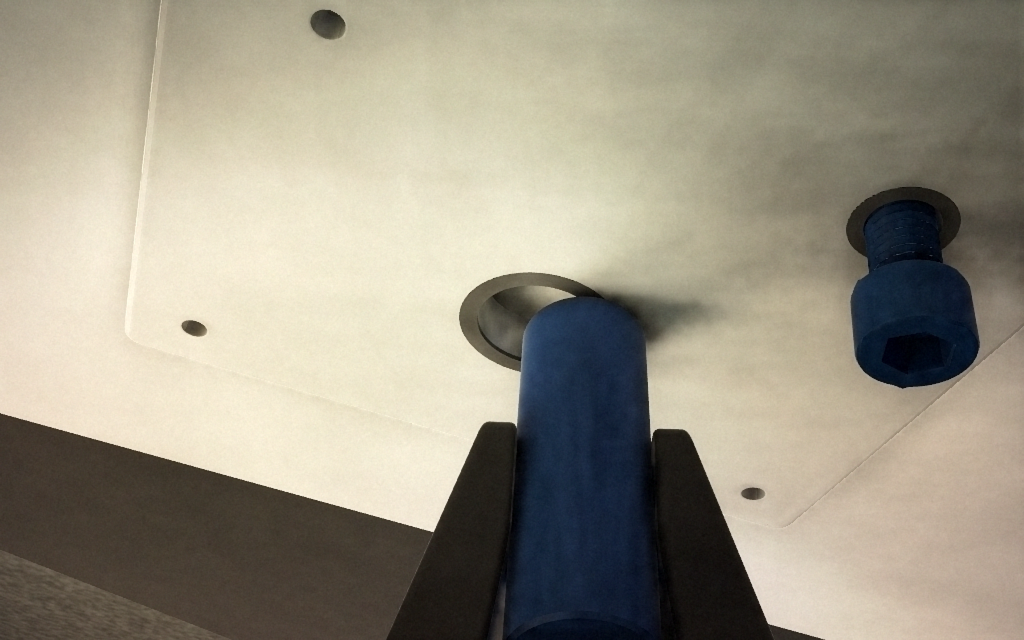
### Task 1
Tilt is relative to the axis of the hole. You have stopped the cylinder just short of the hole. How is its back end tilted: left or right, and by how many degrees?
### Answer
Right, 3.5°
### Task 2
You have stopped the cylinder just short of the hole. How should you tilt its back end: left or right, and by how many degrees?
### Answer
Left, 3.5°
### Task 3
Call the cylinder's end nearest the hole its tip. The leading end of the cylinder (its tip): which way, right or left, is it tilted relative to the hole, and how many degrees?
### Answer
Left, 3.5°
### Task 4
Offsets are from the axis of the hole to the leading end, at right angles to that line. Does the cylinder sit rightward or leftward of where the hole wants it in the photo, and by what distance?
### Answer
Rightward, 6.3 mm
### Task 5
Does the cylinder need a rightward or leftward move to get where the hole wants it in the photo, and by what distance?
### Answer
Leftward, 6.3 mm
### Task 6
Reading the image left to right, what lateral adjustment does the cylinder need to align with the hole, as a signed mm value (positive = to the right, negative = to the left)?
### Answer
-6.3 mm
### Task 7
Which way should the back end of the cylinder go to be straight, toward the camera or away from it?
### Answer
Away from the camera, by 10.2°.
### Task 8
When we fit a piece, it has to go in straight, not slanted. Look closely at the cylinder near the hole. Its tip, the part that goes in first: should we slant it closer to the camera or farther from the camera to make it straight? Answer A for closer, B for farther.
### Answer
A
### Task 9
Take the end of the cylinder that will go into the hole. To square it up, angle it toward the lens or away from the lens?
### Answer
Toward the lens
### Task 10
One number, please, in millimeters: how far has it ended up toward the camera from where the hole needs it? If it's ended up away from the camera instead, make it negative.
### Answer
+1.4 mm
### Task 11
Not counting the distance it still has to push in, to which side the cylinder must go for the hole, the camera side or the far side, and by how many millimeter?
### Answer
To the far side, 1.4 mm.
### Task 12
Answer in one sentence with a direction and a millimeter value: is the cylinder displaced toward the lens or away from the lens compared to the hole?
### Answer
It is displaced 1.4 mm toward the lens.
